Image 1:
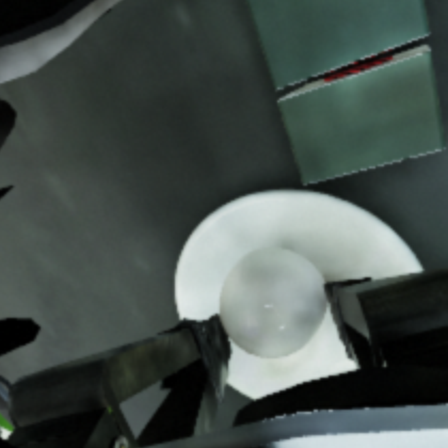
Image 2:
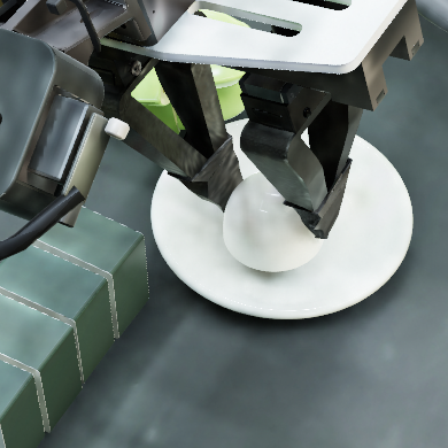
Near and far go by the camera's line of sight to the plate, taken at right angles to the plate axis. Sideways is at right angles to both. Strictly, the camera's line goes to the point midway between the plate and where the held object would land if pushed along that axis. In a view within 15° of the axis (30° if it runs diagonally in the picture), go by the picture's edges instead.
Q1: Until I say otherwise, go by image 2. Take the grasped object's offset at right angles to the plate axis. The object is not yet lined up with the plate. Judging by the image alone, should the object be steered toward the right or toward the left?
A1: Toward the right

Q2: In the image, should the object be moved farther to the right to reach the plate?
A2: Yes

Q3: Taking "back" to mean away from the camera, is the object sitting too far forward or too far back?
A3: too far forward
